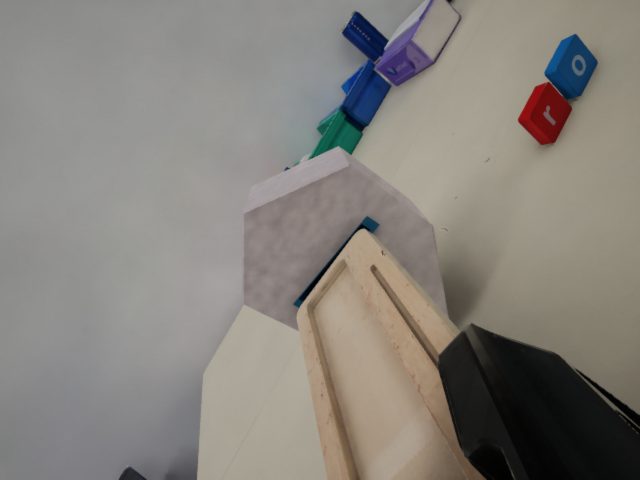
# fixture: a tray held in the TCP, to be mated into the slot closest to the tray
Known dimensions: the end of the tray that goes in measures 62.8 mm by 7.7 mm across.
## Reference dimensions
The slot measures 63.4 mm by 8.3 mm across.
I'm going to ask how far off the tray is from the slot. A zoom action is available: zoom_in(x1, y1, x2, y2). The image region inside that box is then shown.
zoom_in(220, 90, 610, 480)
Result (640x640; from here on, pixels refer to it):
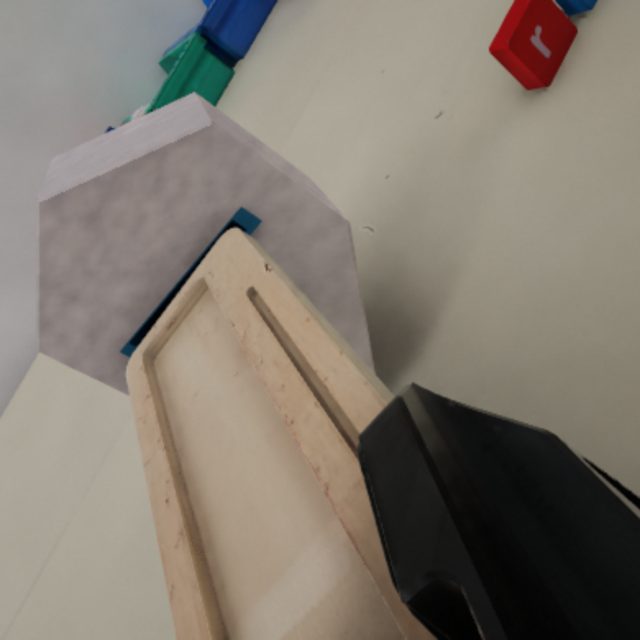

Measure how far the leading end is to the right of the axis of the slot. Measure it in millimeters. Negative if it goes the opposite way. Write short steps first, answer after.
Leading end at (184, 301), slot at (186, 290)
Gap along the axis ≈ 15.7 mm
Pushed straight in, it lands at (180, 277)
Its miss has a component of 4.2 px left
Scale that way ≈ 2.74 px/mm
Offset = 4.2 / 2.74 = 1.5 mm
Answer: -1.5

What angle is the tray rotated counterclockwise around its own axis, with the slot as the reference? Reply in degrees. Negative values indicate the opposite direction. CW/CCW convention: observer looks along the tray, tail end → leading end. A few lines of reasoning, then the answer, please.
Across its leading end, its midline runs from (136, 363) to (235, 233)
Matched to the slot, that would run from (136, 363) to (235, 233)
So it's rolled about 0°
Answer: 0

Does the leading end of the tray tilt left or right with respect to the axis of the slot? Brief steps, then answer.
Leading end at (184, 301)
50 mm back along its center line: (227, 398)
If it were straight, that would be at (204, 410)
The difference has a component of 25.4 px right
At about 3.98 px/mm, that's 25.4 / 3.98 = 6.4 mm
Its tail end leans asin(6.4 / 50) = 7° that way, so its leading end points left
Answer: left

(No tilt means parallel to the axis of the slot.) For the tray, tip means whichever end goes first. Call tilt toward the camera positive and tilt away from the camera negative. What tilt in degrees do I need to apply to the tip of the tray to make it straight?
+2°

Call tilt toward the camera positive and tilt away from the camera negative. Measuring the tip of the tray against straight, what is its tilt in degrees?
-2°

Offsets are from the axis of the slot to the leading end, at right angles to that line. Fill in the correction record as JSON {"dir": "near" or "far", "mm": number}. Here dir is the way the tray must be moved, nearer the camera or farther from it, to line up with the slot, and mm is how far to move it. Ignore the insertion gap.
{"dir": "far", "mm": 6.1}

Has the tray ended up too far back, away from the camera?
No

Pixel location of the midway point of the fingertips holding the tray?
(284, 538)

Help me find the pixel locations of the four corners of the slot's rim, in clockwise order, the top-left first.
(232, 219), (250, 231), (146, 352), (128, 343)

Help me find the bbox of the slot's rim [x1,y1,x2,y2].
[128, 219, 250, 352]

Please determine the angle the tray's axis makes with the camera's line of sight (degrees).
32

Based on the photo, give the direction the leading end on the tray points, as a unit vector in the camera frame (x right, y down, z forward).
[-0.18, -0.40, 0.90]

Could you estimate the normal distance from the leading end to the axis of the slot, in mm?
6.3
